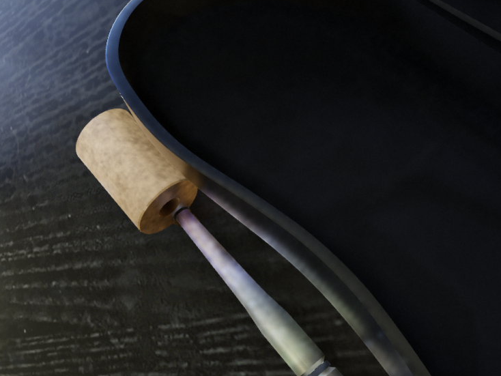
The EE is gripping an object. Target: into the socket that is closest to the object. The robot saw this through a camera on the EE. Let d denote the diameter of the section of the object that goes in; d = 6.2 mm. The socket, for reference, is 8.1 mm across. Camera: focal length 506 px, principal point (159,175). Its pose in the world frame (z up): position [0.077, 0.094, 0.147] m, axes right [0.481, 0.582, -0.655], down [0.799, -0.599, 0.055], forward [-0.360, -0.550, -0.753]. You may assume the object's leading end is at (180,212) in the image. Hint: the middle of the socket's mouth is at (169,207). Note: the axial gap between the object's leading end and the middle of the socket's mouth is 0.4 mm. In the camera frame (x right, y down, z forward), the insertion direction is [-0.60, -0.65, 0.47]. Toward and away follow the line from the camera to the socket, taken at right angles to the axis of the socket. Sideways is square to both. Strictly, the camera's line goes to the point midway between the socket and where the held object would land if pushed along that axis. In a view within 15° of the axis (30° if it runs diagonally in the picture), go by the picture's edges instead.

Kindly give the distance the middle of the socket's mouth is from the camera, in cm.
15.7 cm
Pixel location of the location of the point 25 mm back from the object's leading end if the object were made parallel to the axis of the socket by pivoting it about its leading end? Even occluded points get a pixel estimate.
(231,269)
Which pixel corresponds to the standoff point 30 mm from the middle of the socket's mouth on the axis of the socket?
(234,279)
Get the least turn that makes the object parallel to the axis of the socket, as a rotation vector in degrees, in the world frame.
[0, 0, 2]
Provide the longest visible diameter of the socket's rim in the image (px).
26
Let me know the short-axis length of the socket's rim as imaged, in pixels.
11
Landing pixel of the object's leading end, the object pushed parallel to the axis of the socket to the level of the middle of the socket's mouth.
(179,211)
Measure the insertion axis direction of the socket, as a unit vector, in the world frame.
[-0.98, -0.22, 0.00]
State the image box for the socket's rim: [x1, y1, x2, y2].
[158, 198, 179, 217]
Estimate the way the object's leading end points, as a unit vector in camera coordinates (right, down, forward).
[-0.58, -0.68, 0.45]
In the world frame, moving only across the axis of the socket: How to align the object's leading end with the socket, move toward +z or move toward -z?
+z
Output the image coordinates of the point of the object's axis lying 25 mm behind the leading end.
(230,271)
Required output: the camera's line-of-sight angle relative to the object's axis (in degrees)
68
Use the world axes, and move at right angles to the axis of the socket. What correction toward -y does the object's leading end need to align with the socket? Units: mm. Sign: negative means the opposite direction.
-2.8
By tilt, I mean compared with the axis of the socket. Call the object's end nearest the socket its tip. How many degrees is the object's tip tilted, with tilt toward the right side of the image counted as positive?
2°
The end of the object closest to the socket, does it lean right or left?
It leans right.
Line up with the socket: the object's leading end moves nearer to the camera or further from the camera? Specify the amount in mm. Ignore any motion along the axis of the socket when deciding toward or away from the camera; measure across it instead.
7.7 mm nearer
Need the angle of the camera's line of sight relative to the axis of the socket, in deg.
65
